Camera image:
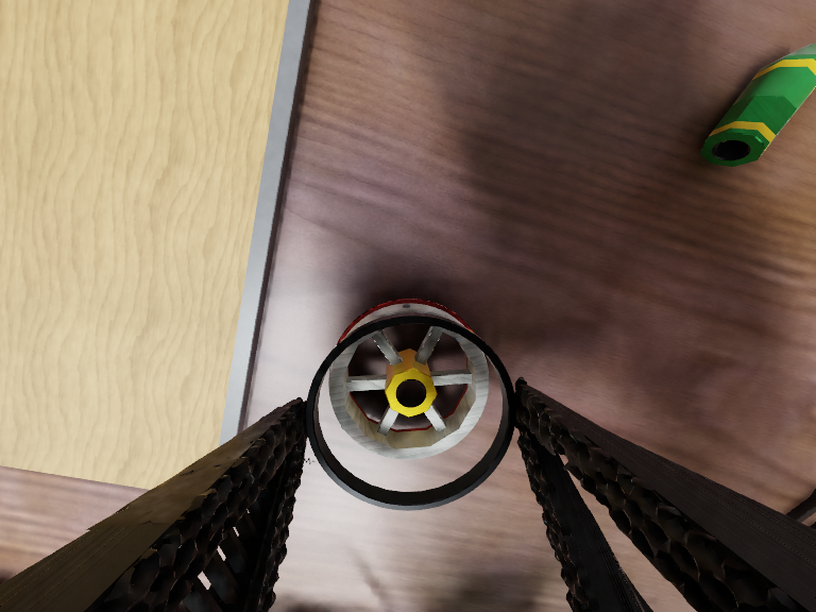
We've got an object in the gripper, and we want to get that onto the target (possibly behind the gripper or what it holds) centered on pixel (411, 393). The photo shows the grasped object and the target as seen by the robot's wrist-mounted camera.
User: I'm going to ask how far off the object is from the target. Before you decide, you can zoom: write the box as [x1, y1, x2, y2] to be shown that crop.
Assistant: [270, 300, 550, 580]
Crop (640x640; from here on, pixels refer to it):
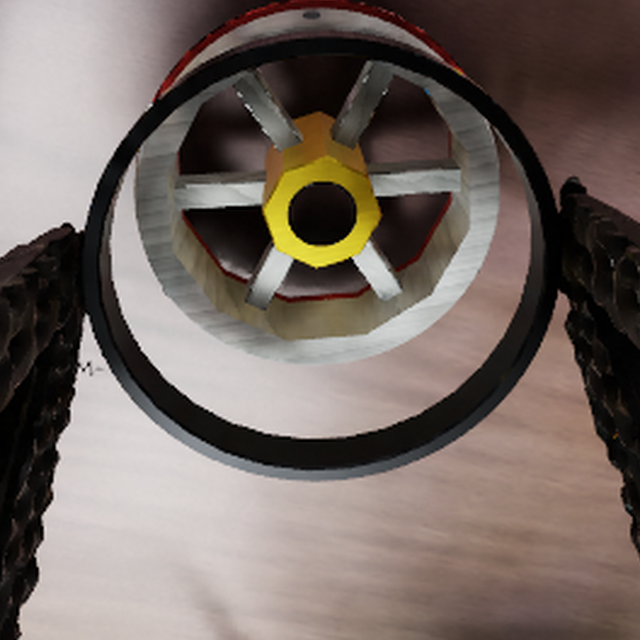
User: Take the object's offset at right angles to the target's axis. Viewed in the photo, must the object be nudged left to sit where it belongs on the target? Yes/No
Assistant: No
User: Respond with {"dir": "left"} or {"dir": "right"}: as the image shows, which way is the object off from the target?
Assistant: {"dir": "left"}
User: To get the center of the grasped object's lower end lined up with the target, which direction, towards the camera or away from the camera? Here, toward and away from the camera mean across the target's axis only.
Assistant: Towards
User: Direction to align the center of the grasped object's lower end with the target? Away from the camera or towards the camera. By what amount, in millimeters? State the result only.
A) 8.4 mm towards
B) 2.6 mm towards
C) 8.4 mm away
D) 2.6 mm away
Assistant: B
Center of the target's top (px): [322, 215]
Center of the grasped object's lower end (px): [323, 252]
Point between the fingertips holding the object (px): [323, 239]
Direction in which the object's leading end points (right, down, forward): [-0.04, -0.16, 0.99]
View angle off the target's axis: 28 deg
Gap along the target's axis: 6.9 mm
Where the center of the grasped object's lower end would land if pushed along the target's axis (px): [320, 229]
